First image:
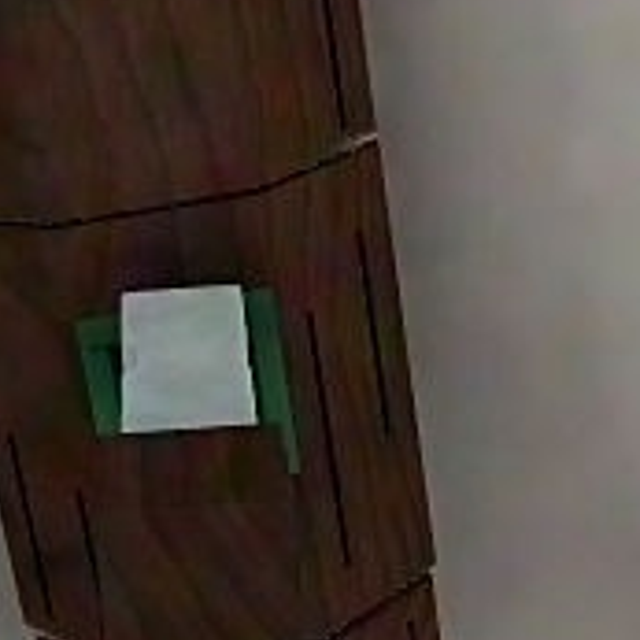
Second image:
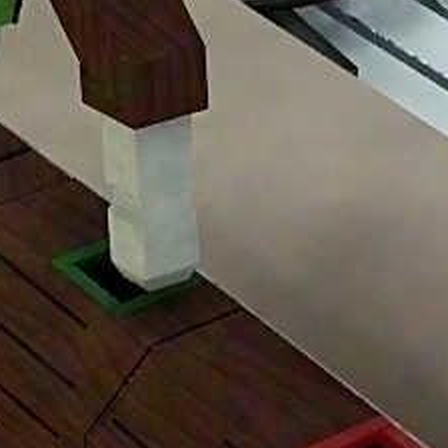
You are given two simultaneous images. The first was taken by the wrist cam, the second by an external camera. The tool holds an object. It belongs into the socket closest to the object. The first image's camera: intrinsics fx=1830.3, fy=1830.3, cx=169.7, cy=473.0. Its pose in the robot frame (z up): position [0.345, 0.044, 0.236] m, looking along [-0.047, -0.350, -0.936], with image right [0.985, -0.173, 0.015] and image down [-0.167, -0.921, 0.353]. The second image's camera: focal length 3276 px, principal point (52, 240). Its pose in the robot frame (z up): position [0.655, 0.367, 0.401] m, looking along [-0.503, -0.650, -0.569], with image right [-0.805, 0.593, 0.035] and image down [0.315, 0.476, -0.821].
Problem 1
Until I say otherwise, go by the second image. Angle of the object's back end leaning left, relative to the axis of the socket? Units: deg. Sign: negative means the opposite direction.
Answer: 7
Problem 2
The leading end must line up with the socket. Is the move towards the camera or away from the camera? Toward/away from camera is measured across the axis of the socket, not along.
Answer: Away
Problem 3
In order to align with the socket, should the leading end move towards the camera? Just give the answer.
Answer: No
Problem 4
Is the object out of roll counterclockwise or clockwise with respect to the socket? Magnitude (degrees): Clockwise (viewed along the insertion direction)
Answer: Clockwise, 6°
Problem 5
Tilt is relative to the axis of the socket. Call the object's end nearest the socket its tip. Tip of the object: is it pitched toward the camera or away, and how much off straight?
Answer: Toward, 11°
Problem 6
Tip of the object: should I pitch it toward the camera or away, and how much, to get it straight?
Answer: Away, 11°
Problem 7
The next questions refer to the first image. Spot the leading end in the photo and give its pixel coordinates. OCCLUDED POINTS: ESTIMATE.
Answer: (183, 325)
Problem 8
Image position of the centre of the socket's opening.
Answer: (189, 398)
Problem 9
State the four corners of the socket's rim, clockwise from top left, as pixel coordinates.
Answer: (112, 346), (244, 324), (264, 448), (136, 470)
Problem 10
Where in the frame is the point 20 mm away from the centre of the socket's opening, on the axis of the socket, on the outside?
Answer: (194, 463)
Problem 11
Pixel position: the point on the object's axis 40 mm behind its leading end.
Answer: (197, 553)
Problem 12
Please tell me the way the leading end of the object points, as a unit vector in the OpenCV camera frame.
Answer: [-0.02, -0.55, 0.83]
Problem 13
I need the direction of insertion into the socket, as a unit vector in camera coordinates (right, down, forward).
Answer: [-0.02, -0.35, 0.94]
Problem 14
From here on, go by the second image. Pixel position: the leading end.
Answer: (156, 278)
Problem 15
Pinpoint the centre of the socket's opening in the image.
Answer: (128, 270)
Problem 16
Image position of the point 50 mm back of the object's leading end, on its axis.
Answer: (139, 22)
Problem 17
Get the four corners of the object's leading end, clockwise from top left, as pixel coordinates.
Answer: (118, 277), (164, 263), (194, 280), (147, 295)
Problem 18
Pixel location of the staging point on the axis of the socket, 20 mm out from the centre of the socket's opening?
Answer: (134, 180)
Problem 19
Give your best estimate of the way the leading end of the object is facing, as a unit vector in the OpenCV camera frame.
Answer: [0.07, 0.92, 0.40]
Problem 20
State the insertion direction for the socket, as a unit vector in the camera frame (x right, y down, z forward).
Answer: [-0.03, 0.82, 0.57]
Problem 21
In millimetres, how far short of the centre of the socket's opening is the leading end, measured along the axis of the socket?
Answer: 3.8 mm
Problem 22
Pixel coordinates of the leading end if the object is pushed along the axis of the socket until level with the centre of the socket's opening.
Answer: (155, 295)
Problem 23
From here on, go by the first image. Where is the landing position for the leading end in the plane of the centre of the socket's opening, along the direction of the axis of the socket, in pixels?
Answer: (182, 315)
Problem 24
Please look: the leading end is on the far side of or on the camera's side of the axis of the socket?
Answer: Camera's side
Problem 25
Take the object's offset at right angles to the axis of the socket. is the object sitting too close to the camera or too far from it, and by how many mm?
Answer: too close to the camera, 9.2 mm
